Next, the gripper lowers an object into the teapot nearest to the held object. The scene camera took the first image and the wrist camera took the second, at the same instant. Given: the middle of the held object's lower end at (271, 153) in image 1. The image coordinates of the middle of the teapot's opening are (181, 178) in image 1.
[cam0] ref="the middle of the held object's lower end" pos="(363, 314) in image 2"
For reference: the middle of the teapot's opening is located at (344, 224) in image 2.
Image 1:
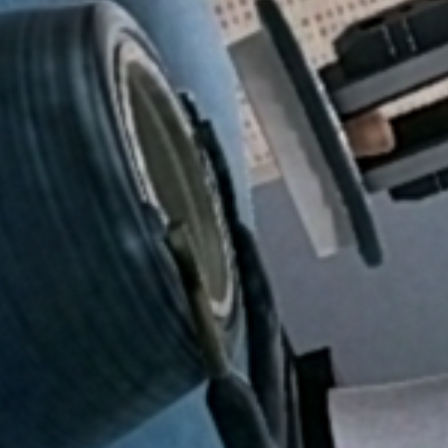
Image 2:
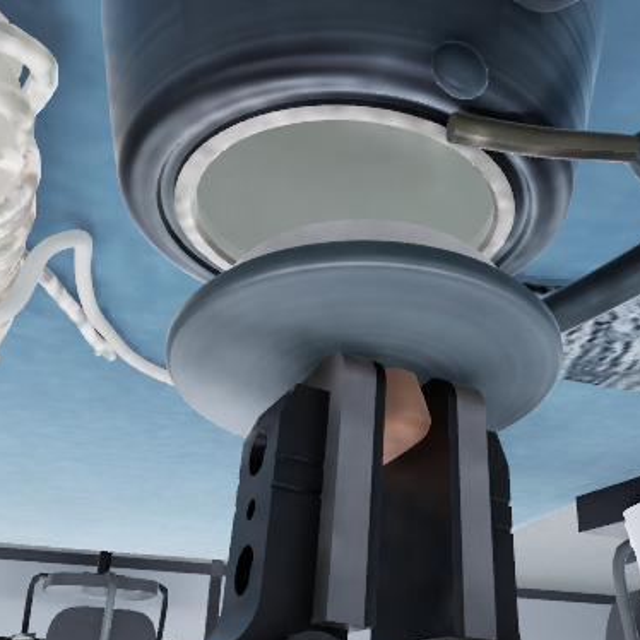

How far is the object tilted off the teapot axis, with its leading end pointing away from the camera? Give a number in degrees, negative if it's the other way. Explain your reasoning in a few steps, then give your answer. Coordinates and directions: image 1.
If it were straight, the object would be seen about 84° from end-on
It's seen about 90° from end-on
Its back end leans 90 - 84 = 6° away from the camera, so its leading end points toward the camera
So: -6
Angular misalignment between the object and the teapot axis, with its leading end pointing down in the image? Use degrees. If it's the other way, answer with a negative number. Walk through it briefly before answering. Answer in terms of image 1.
Leading end at (271, 153)
10 mm back along its center line: (315, 134)
If it were straight, that would be at (316, 137)
The difference has a component of 3.6 px up in the image
At about 4.79 px/mm, that's 3.6 / 4.79 = 0.8 mm
Its back end leans asin(0.8 / 10) = 5° that way, so its leading end points down in the image
So: 5
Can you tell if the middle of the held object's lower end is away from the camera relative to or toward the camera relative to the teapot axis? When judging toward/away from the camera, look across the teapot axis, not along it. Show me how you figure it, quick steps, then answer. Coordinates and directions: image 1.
Image 1: leading end at (271, 153), teapot at (181, 178)
Image 2: leading end at (363, 314), teapot at (344, 224)
Let g be the gap along the axis, d the offset away from image 1's camera, and s the offset downward in image 1
s ≈ 1.1 mm
In image 1 it looks 19.5 mm out along the axis: 0.98 g + 0.2 d = 19.5
In image 2 it looks 3.8 mm across the axis (right is positive): 0.71 d + 0.71 s = 3.8
Solving: g = 19.0 mm, d = 4.3 mm
So: Away
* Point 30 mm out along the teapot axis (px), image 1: (318, 131)
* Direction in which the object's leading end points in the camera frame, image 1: [-0.92, 0.40, 0.00]
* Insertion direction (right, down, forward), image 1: [-0.94, 0.32, 0.09]
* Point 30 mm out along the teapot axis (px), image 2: (337, 380)
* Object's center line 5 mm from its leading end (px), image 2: (363, 340)
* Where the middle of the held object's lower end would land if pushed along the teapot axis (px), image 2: (366, 218)
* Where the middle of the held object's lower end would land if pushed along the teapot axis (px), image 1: (187, 182)
